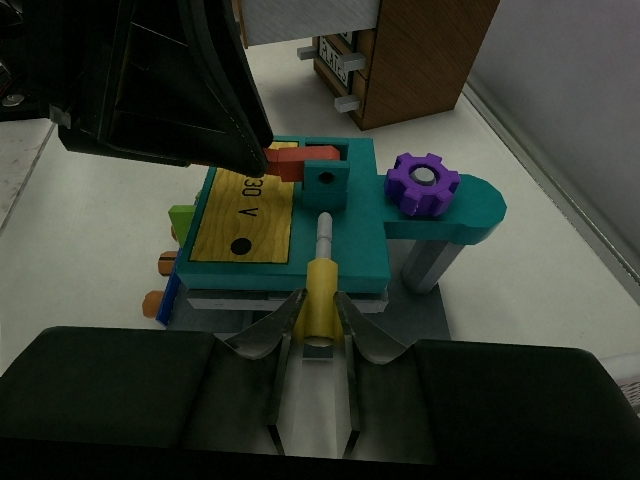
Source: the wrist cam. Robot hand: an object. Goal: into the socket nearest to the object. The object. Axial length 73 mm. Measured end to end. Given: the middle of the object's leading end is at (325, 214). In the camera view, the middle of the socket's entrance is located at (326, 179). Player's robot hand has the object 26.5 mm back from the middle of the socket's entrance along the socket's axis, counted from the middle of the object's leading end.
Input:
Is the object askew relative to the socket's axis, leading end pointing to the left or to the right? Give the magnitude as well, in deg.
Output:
1° right

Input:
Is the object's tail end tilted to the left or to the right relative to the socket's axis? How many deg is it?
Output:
1° left

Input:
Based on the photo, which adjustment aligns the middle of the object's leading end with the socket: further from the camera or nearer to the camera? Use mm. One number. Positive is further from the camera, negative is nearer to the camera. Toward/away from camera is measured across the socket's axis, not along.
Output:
-2

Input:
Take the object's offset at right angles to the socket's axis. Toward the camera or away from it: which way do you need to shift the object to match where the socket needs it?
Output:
Toward

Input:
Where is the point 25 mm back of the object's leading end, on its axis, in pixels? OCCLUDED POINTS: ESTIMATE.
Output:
(323, 250)

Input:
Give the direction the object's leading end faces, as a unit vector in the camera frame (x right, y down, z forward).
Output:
[0.05, -0.82, 0.58]

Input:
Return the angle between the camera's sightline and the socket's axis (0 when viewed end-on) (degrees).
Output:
44

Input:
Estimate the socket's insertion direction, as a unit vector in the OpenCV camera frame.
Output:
[0.03, -0.83, 0.56]

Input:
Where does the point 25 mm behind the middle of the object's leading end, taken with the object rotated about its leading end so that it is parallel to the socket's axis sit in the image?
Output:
(324, 251)

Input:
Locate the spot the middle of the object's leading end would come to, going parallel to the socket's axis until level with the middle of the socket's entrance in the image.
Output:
(326, 181)

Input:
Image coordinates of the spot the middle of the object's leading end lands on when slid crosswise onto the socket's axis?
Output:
(325, 212)
